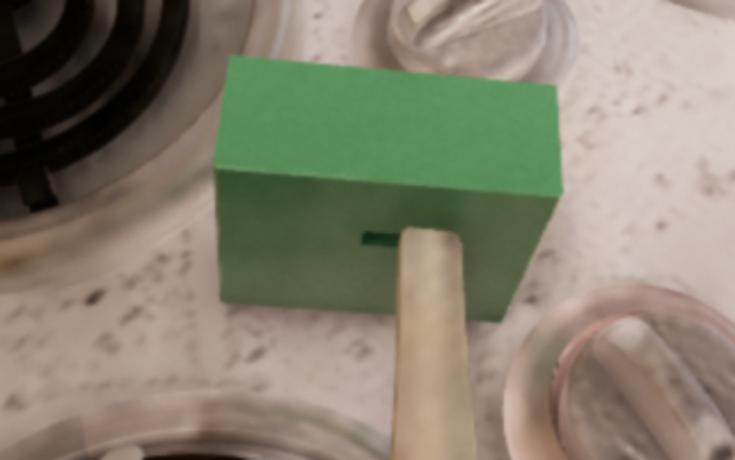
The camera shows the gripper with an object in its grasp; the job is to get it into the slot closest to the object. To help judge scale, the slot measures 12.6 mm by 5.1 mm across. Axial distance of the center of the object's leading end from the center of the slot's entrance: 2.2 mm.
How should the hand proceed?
Swing the object's tail end 7.7° away from the camera, pivoting on its leading end. Move the object 5.6 mm left and 7.0 mm away from the camera. Then guide it straight in.
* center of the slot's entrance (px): (397, 240)
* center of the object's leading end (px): (429, 234)
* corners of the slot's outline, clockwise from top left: (362, 231), (434, 237), (430, 250), (360, 244)
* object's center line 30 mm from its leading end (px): (427, 397)
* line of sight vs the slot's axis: 63.1°
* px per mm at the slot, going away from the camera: 2.6
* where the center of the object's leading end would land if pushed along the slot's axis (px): (429, 223)
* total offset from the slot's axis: 8.9 mm
